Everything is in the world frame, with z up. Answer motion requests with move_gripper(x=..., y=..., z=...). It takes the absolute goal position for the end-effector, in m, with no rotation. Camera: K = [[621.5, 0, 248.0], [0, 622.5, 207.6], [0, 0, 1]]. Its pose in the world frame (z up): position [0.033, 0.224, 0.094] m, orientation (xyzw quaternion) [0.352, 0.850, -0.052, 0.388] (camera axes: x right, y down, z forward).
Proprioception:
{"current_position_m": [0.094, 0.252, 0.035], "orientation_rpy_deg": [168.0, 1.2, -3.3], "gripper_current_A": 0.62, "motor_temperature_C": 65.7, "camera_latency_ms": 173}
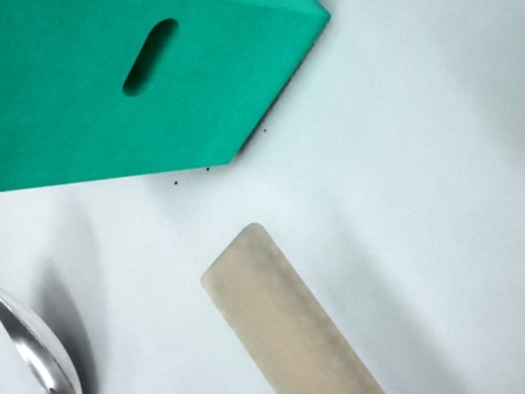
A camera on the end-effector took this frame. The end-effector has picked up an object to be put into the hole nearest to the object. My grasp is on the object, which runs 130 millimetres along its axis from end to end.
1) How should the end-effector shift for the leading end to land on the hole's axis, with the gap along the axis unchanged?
move_gripper(x=0.086, y=0.252, z=0.033)
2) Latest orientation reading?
[168.0, 1.2, -3.3]
